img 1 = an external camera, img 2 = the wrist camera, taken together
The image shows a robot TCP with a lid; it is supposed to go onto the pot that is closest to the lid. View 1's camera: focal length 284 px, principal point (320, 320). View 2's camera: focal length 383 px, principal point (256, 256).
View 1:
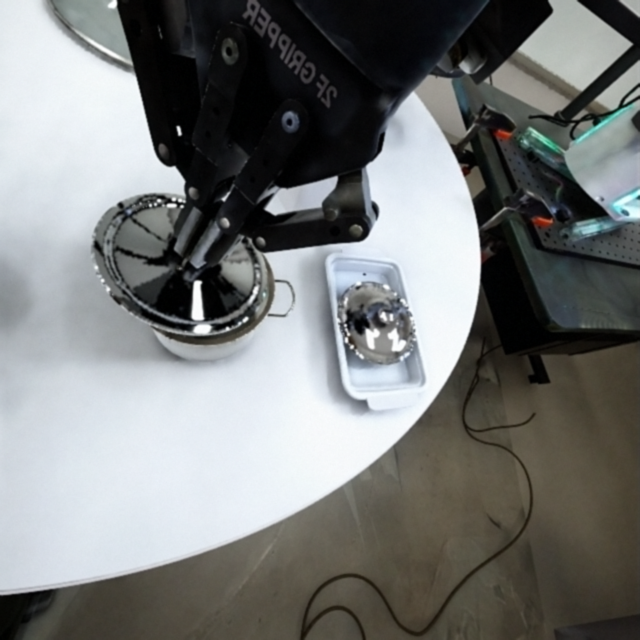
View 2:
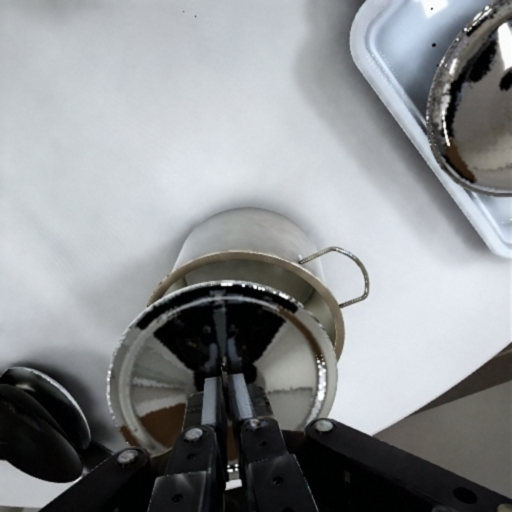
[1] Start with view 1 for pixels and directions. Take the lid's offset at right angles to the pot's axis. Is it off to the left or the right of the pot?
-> left
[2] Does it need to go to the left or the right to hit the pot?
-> right
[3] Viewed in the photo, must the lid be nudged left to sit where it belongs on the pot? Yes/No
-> No
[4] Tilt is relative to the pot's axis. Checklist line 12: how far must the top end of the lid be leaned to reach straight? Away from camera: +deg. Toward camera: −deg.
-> -2°
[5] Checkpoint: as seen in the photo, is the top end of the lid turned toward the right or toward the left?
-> right
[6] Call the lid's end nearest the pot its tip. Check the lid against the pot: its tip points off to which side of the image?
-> Left
